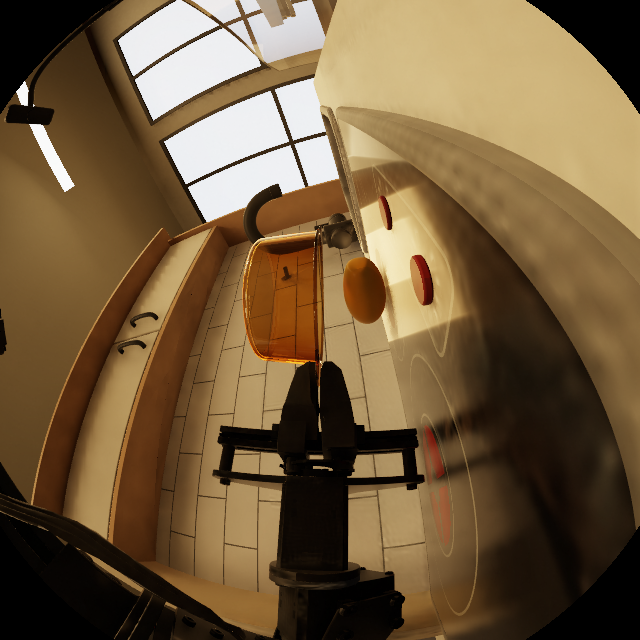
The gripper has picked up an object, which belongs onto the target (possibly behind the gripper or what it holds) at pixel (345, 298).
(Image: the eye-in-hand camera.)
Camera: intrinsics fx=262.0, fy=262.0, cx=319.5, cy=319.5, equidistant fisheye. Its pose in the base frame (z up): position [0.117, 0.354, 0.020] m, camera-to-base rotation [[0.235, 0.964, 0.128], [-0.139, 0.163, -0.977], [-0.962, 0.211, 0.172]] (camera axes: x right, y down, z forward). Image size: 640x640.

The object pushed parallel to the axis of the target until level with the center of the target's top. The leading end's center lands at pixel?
(343, 293)
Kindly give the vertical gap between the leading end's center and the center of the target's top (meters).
0.0142
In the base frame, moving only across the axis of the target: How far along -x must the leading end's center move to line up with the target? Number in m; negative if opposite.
-0.0033
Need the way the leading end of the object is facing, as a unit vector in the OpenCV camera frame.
[1.00, -0.01, -0.05]
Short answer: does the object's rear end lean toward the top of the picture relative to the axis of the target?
Yes
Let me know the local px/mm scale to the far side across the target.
0.1
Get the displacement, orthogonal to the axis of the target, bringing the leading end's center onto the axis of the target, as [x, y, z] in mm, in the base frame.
[3.3, -1.6, 0.0]
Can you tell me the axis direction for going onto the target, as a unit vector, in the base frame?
[0.00, 0.00, -1.00]
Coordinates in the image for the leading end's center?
(321, 298)
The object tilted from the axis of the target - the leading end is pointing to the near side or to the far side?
Far side
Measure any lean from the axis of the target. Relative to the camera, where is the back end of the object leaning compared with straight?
Toward the camera
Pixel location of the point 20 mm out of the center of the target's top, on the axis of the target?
(314, 305)
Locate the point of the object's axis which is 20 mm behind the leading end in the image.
(289, 298)
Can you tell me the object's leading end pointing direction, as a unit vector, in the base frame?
[0.22, -0.09, -0.97]
